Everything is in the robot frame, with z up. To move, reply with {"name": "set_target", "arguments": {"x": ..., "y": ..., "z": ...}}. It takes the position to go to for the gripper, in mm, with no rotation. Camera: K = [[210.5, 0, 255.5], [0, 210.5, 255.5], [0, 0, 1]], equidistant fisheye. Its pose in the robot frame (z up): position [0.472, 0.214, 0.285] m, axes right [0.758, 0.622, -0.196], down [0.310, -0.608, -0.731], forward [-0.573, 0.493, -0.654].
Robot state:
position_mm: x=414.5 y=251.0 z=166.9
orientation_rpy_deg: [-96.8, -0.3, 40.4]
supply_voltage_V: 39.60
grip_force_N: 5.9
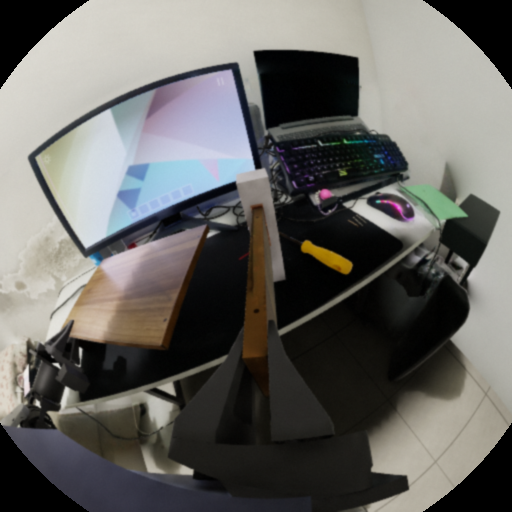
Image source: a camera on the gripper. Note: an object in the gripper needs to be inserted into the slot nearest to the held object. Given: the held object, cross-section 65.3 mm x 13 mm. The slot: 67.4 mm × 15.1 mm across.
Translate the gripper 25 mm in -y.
{"name": "set_target", "arguments": {"x": 414.5, "y": 226.0, "z": 166.9}}
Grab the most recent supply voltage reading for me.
39.60 V
